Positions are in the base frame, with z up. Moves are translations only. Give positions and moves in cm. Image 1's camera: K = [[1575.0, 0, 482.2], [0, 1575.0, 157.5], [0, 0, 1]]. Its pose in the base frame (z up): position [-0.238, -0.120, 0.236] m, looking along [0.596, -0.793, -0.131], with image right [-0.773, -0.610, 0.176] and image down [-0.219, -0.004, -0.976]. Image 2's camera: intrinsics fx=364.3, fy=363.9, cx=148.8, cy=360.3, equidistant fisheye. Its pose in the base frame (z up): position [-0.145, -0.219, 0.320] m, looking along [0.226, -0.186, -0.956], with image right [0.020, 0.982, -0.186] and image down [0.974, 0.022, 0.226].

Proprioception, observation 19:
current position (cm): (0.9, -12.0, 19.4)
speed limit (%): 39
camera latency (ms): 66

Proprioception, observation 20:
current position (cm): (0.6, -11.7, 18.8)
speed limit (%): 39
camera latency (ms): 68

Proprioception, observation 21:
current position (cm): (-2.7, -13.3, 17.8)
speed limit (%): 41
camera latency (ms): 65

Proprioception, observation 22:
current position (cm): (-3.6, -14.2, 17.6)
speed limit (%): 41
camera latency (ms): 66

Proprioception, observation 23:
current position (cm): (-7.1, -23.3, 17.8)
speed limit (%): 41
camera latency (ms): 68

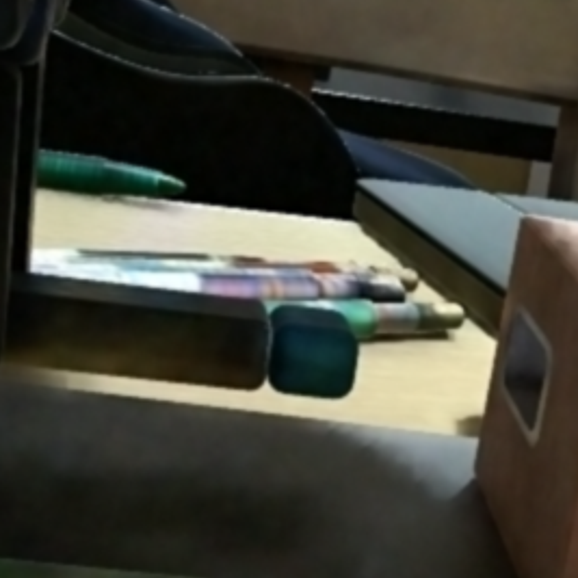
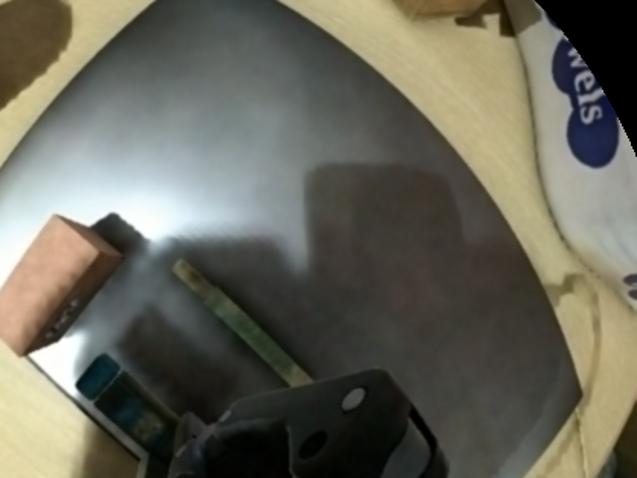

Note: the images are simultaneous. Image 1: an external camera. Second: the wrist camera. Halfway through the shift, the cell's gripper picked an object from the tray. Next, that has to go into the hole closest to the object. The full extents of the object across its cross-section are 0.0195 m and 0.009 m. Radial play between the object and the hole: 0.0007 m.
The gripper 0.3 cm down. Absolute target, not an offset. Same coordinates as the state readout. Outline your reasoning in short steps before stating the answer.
Now at (-7.1, -23.3, 17.8)
Move by (0.0, 0.0, -0.3)
x: -7.1 + 0.0 = -7.1
y: -23.3 + 0.0 = -23.3
z: 17.8 - 0.3 = 17.5
Answer: (-7.1, -23.3, 17.5)
